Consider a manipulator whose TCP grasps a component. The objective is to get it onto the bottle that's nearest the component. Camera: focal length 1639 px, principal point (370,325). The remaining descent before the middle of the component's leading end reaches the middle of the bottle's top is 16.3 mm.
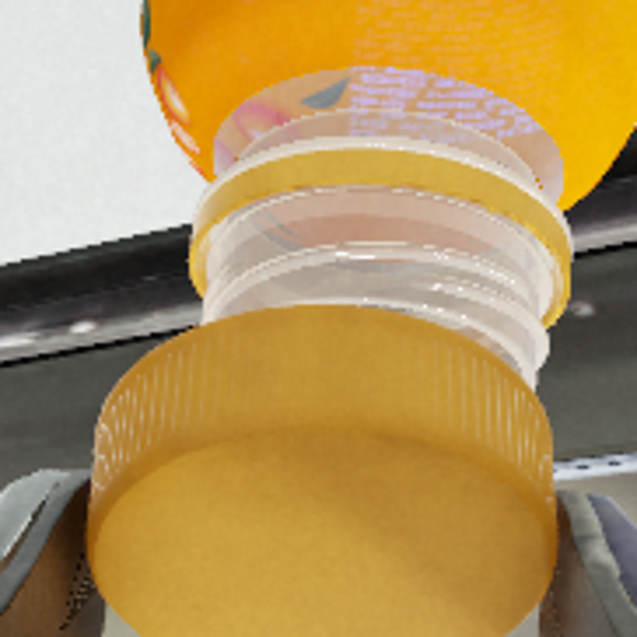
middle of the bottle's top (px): (370,378)
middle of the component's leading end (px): (324,458)
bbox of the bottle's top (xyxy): [207, 300, 536, 443]
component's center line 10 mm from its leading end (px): (322,553)
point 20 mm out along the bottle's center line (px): (355,566)
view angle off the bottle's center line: 65°
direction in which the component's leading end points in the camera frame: [-0.01, -0.74, 0.68]
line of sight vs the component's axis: 52°
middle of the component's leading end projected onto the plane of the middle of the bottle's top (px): (340,295)
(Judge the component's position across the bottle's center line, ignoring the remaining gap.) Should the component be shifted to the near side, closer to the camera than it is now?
No
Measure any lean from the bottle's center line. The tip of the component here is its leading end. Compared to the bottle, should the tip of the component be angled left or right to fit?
Right.
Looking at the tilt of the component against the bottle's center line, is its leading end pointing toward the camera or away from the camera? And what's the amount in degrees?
away, 15°
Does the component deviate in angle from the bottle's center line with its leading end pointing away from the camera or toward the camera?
away
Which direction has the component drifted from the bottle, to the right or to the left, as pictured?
It has drifted to the left.
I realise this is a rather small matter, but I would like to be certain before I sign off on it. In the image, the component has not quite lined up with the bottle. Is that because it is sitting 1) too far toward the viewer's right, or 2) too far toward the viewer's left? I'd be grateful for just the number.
2
